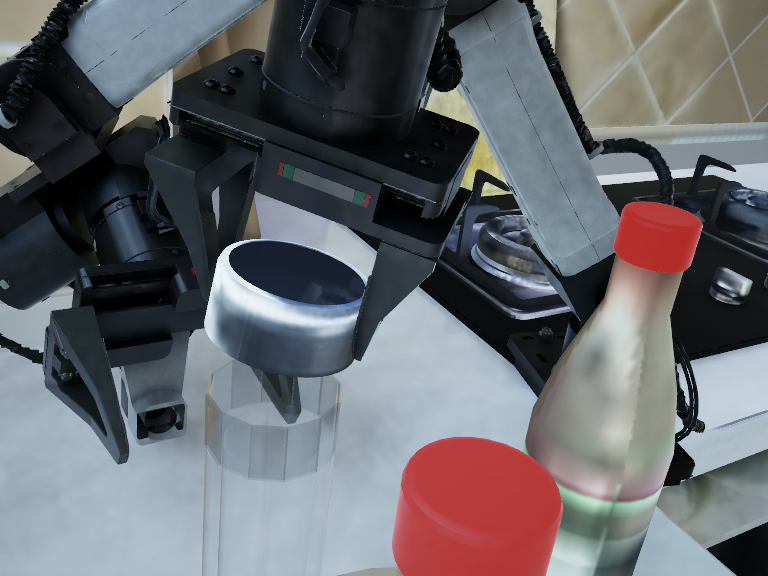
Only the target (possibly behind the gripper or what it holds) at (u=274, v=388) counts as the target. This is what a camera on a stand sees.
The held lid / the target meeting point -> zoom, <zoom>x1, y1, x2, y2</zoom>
<zoom>150, 220, 400, 470</zoom>
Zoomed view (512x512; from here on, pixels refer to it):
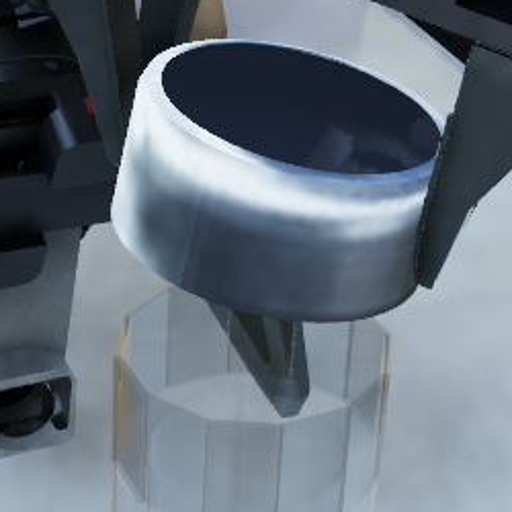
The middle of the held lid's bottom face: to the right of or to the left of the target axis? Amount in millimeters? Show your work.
Lower end at (269, 235), target at (255, 344)
Gap along the axis ≈ 24.9 mm
Pushed straight on, it lands at (263, 334)
Its miss has a component of 6.9 px to the right
Scale that way ≈ 4.65 px/mm
Offset = 6.9 / 4.65 = 1.5 mm
Answer: 1.5 mm right
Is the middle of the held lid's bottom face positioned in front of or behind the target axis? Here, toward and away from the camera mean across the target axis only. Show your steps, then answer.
Lower end at (269, 235), target at (255, 344)
Gap along the axis ≈ 24.9 mm
Pushed straight on, it lands at (263, 334)
Its miss has a component of 10.4 px away from the viewer
Scale that way ≈ 2.56 px/mm
Offset = 10.4 / 2.56 = 4.1 mm
Answer: Behind
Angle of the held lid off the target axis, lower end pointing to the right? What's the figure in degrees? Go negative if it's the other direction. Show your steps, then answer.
Lower end at (269, 235)
30 mm back along its center line: (302, 109)
If it were straight, that would be at (278, 107)
The difference has a component of 24.5 px to the right
At about 4.95 px/mm, that's 24.5 / 4.95 = 4.9 mm
Its top leans asin(4.9 / 30) = 9° that way, so its lower end points to the left
Answer: -9
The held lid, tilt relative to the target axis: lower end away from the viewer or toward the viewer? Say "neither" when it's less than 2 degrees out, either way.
neither
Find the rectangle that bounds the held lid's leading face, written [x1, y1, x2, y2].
[111, 160, 420, 323]
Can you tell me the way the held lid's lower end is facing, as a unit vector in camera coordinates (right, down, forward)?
[-0.27, 0.88, 0.38]
